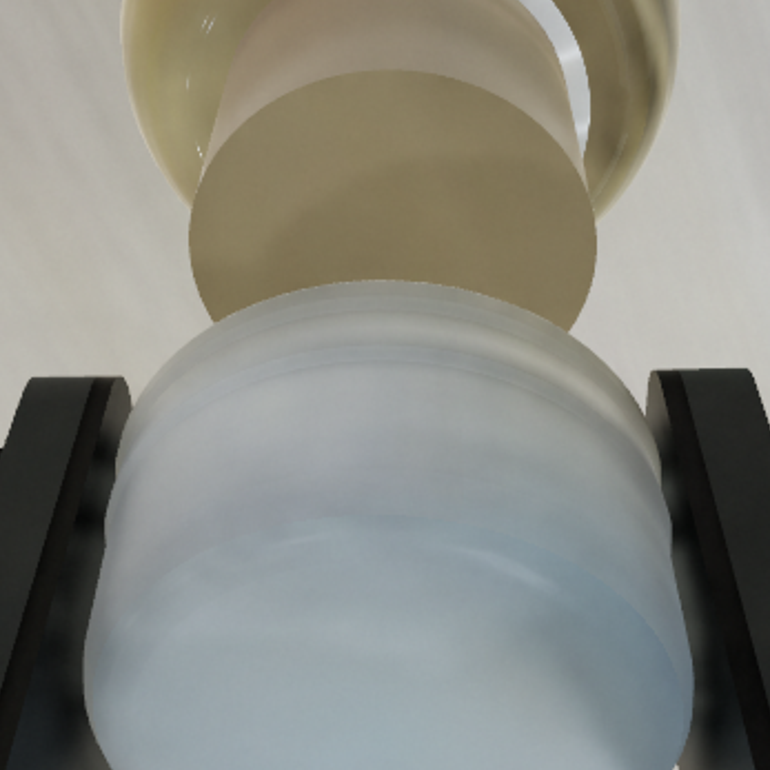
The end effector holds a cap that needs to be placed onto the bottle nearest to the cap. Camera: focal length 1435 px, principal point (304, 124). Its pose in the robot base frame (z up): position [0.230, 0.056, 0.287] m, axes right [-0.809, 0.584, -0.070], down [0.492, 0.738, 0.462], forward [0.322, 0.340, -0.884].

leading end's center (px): (385, 496)
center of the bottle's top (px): (390, 253)
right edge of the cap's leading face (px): (659, 505)
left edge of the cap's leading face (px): (117, 486)
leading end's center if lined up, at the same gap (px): (385, 410)
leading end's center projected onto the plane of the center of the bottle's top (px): (390, 331)
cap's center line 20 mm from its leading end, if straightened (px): (379, 713)
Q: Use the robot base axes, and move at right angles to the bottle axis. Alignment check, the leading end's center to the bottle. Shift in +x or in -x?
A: -x
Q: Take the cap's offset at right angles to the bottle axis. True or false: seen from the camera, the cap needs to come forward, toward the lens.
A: True
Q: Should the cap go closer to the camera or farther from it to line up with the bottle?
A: Closer
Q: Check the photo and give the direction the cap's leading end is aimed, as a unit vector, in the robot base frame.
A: [-0.02, -0.05, -1.00]
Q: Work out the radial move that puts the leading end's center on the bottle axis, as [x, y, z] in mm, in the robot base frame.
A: [-4.6, -6.8, 0.0]
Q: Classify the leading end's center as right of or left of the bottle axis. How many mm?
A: 0 mm
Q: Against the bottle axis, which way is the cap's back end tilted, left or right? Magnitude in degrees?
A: right, 0.8°
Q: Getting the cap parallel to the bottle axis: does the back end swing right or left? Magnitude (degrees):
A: left, 0.8°
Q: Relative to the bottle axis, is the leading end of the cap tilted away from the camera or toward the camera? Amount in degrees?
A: toward, 2.8°
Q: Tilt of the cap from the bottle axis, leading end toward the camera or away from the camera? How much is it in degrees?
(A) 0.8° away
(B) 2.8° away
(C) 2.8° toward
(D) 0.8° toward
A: C
